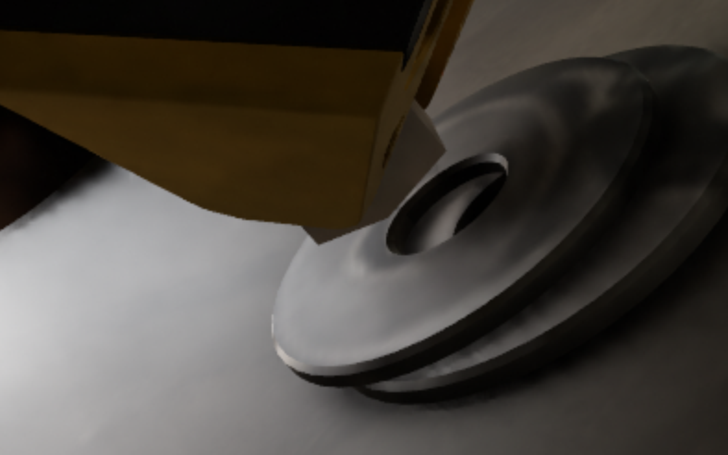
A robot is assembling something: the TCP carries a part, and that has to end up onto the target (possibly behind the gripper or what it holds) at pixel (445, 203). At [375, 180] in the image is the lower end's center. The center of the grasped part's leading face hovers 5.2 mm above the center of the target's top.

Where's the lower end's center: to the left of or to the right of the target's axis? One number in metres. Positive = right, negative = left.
-0.004
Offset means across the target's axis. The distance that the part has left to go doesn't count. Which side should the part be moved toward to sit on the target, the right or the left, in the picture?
right
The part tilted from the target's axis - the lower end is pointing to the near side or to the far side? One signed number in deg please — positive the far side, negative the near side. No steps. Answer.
2
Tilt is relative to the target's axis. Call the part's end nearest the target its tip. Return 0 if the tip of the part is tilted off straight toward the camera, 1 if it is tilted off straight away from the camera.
1
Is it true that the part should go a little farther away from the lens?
No
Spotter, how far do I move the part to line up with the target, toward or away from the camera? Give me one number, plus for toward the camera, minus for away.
+3 mm
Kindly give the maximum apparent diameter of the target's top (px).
460
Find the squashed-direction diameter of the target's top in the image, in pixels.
186
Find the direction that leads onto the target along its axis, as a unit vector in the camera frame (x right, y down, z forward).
[0.63, 0.74, 0.24]
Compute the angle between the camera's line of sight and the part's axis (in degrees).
67
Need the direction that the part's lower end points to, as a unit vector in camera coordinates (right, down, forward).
[0.64, 0.72, 0.26]
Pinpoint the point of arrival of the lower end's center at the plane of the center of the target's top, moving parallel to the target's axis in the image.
[406, 219]
